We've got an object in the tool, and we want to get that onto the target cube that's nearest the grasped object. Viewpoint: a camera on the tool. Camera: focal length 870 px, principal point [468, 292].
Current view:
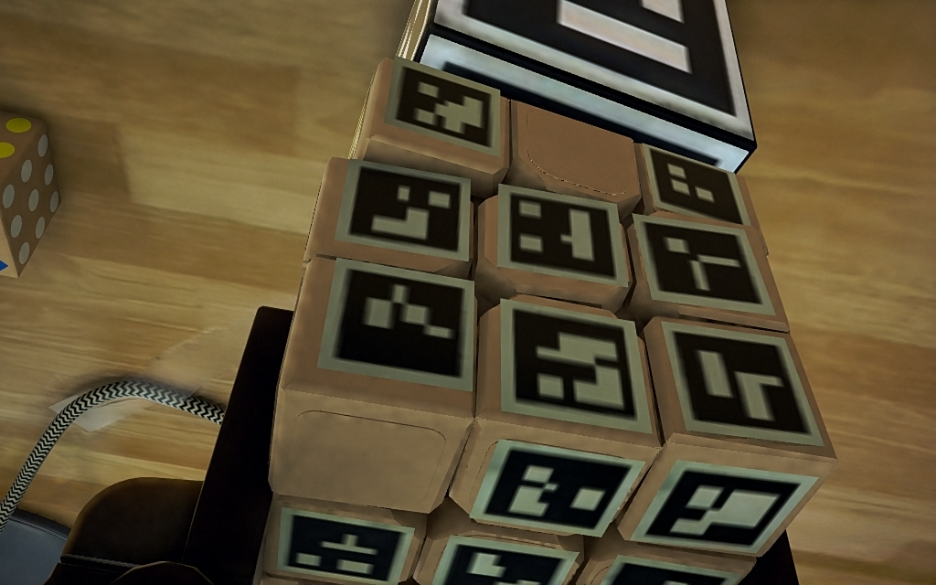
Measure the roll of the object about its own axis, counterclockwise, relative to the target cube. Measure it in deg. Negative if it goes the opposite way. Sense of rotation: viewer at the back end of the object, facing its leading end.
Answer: 1

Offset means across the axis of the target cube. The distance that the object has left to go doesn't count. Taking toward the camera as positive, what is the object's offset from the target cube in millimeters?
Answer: 3.8 mm

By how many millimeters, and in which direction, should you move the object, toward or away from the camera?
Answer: 3.8 mm away from the camera

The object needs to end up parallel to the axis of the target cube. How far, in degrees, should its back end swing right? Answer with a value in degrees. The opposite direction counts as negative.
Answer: -2

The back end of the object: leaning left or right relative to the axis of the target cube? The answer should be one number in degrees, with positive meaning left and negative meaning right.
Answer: -2

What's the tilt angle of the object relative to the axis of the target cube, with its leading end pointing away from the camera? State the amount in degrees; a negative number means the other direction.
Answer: 4

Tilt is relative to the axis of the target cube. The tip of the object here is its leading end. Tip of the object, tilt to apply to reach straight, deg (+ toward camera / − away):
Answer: 4°

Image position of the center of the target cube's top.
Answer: [528, 211]

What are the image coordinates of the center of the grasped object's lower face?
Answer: [505, 252]

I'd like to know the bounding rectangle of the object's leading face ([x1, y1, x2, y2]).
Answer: [300, 47, 756, 397]

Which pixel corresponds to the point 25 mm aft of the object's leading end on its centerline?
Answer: [500, 369]

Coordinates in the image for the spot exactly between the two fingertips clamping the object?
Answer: [501, 381]

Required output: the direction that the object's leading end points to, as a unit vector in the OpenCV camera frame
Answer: [0.06, -0.70, 0.71]

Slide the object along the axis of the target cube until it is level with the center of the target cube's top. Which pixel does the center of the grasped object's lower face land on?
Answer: [510, 194]

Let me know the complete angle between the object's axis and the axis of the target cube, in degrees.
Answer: 4
